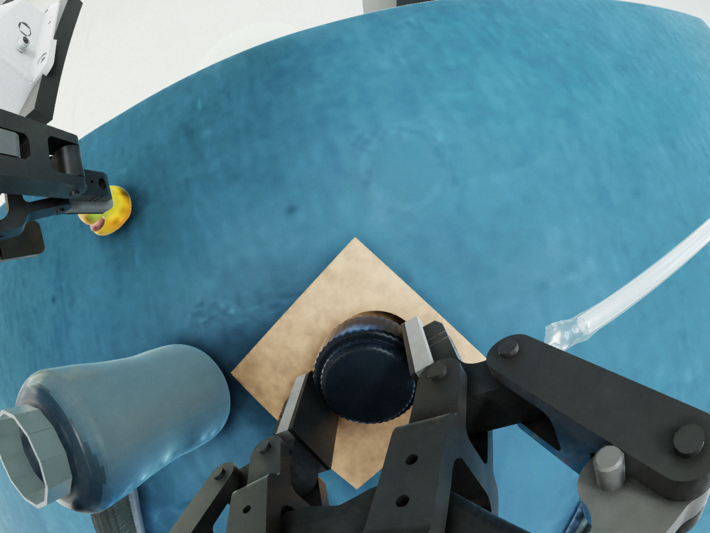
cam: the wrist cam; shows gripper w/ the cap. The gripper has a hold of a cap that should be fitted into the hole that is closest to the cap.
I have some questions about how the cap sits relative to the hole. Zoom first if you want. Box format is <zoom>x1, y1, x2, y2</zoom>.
<zoom>270, 240, 460, 430</zoom>
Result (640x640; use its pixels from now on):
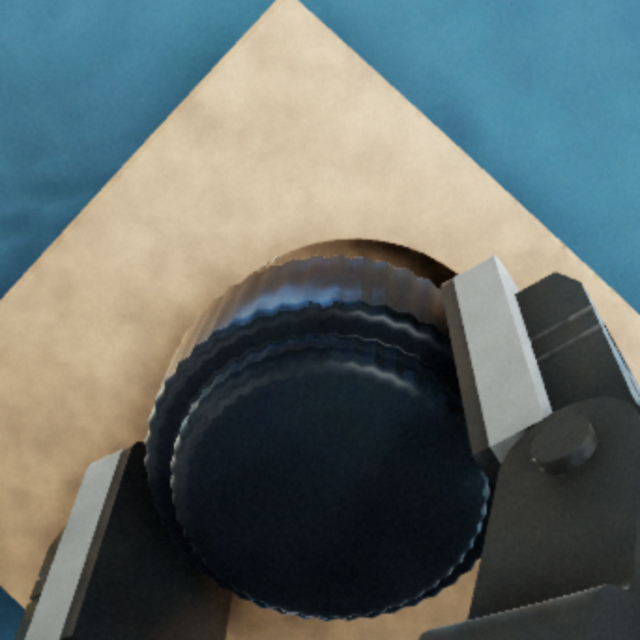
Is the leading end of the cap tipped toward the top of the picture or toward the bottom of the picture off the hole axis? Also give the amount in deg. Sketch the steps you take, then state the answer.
Leading end at (336, 413)
20 mm back along its center line: (326, 500)
If it were straight, that would be at (328, 446)
The difference has a component of 55.9 px toward the bottom of the picture
At about 9.14 px/mm, that's 55.9 / 9.14 = 6.1 mm
Its back end leans asin(6.1 / 20) = 18° that way, so its leading end points toward the top of the picture
=> 18° up
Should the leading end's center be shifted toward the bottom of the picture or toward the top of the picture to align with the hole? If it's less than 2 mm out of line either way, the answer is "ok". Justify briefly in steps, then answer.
Leading end at (336, 413), hole at (353, 403)
Gap along the axis ≈ 8.7 mm
Pushed straight in, it lands at (339, 401)
Its miss has a component of 2.2 px toward the top of the picture
Scale that way ≈ 7.6 px/mm
Offset = 2.2 / 7.6 = 0.3 mm
=> ok
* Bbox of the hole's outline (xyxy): [188, 238, 519, 561]
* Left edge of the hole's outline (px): (188, 400)
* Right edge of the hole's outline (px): (519, 402)
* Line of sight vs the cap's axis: 28°
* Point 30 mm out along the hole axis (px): (345, 451)
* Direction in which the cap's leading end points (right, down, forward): [0.09, -0.21, 0.97]
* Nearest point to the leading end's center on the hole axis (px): (351, 415)
